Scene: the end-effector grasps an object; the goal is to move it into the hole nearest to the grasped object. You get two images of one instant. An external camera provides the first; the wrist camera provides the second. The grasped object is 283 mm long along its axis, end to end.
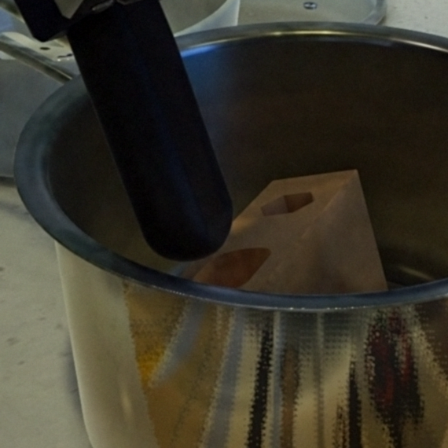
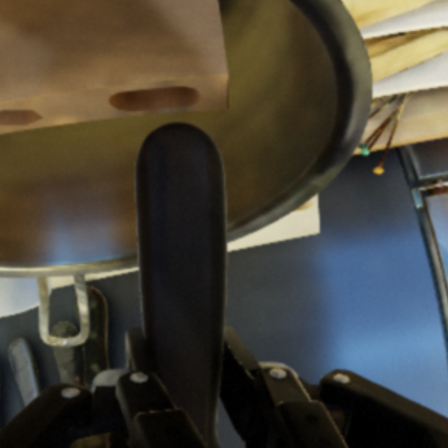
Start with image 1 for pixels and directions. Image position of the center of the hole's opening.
(228,270)

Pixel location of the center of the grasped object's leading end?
(203,256)

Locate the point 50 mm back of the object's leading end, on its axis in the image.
(139,93)

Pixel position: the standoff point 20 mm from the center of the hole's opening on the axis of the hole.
(208,209)

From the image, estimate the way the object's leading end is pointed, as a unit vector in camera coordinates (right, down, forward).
[0.29, 0.90, 0.34]

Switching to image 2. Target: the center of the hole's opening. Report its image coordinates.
(155,99)

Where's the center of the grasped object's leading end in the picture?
(176,122)

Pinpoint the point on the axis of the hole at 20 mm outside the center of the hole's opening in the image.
(158,156)

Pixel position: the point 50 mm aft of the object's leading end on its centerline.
(183,271)

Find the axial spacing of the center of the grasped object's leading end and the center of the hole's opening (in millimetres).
8.1 mm

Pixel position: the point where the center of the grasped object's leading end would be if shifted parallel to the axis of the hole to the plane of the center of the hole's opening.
(174,100)

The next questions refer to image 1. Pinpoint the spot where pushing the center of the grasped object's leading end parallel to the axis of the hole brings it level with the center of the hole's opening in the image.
(211,281)

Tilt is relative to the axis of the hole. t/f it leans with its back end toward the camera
false

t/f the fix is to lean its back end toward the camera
true

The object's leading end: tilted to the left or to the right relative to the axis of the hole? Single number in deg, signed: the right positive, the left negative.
+3.0

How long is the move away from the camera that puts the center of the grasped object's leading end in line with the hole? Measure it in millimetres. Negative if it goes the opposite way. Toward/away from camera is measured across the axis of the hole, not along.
+4.1

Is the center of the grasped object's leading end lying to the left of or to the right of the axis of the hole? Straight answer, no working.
Left

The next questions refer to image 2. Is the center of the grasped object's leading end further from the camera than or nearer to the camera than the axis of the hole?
Further

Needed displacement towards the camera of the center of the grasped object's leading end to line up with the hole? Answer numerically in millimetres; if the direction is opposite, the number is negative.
+2.0
